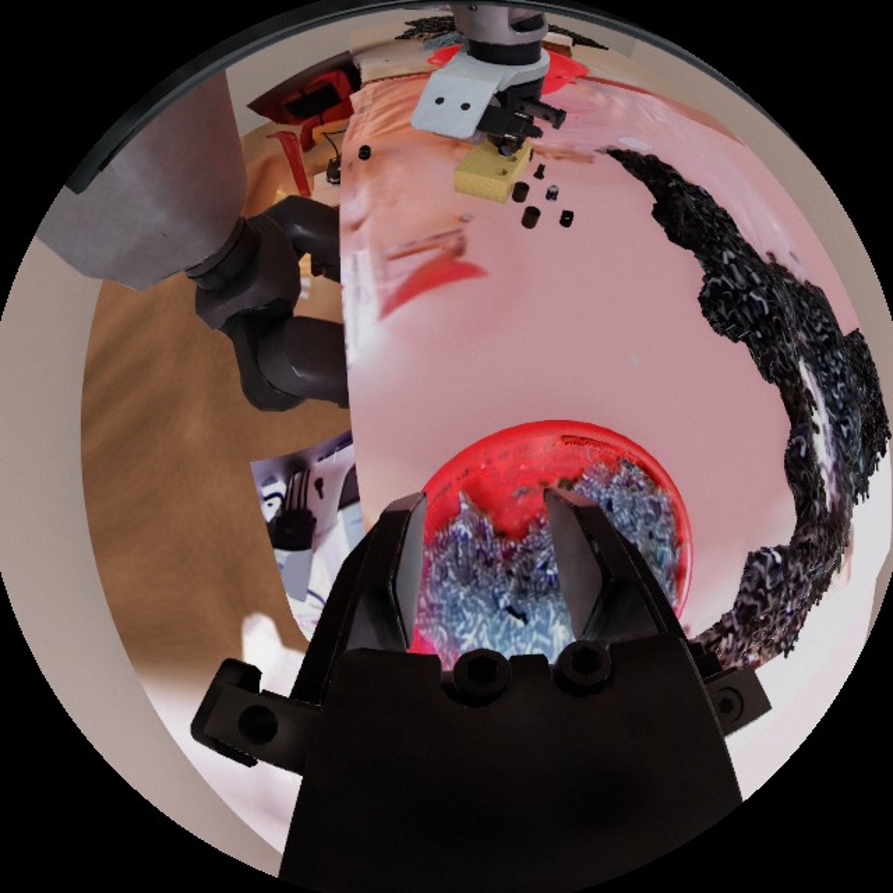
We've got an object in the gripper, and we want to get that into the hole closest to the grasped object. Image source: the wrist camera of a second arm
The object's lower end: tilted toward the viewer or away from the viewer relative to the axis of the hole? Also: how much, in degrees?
Hard to tell from this view: somewhere between 27.0 degrees toward and 4.0 degrees away. I'd look again from closer, or from another side.
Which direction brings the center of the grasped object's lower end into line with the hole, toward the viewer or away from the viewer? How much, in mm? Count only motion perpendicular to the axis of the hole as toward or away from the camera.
Hard to tell from this view: somewhere between 4.0 mm toward and 9.0 mm away. I'd look again from closer, or from another side.
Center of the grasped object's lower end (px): (504, 154)
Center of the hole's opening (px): (509, 158)
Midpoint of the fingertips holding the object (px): (506, 149)
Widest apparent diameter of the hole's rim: 15 px
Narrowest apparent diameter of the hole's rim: 7 px
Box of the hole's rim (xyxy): [501, 154, 517, 161]
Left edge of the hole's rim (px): (501, 157)
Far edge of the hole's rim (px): (509, 154)
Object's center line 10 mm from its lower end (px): (506, 146)
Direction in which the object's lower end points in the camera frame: [-0.11, 0.19, 0.98]
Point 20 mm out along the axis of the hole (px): (511, 143)
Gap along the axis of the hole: 6.4 mm
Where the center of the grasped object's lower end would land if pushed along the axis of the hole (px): (504, 159)
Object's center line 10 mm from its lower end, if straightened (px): (505, 147)
